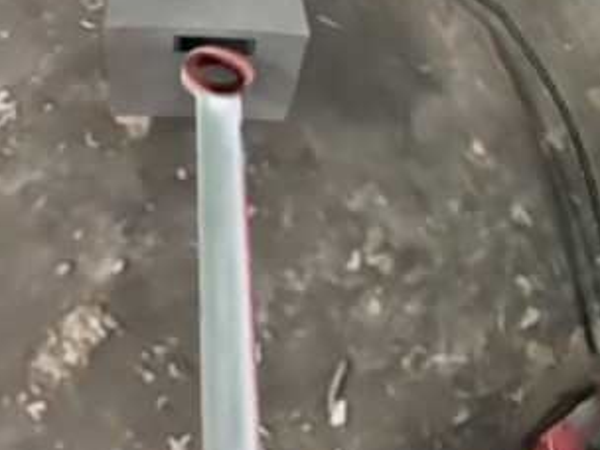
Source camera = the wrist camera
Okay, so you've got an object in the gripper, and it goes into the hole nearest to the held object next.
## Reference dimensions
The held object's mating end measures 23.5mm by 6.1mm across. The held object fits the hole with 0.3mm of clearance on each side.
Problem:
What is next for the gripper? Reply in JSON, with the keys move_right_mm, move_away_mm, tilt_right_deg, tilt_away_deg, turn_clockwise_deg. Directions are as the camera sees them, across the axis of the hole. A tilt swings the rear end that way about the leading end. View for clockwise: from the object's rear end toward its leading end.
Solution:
{"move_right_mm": -0.3, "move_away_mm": -0.3, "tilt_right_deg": 0, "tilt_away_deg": 0, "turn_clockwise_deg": -5}
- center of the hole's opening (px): x=215, y=45
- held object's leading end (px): x=216, y=52
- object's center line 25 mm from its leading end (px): x=218, y=100
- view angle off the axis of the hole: 39°
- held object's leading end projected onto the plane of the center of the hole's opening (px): x=215, y=45
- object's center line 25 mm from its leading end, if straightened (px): x=218, y=100
